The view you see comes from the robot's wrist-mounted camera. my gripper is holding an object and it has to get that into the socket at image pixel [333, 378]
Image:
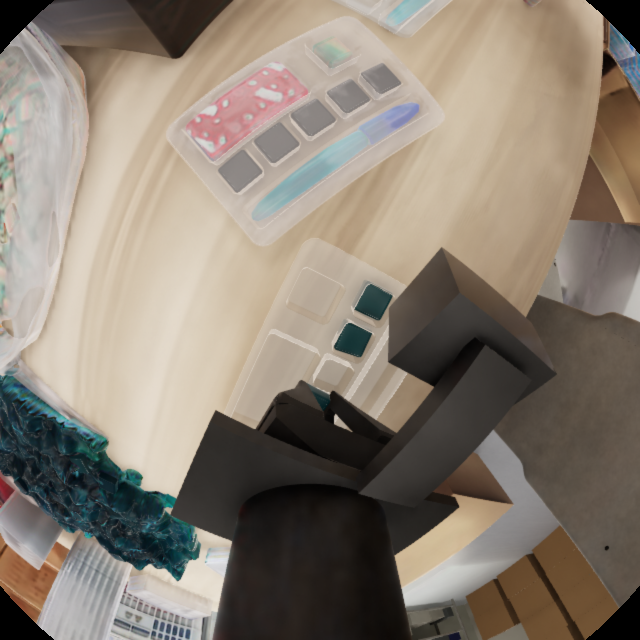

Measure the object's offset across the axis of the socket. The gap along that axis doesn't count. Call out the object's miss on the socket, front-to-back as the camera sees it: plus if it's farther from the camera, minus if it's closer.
+11 mm
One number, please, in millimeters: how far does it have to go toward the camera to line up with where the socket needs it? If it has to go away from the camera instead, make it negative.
+11 mm
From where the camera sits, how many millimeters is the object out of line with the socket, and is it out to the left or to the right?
18 mm, to the left
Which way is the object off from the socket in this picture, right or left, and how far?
Left, 18 mm
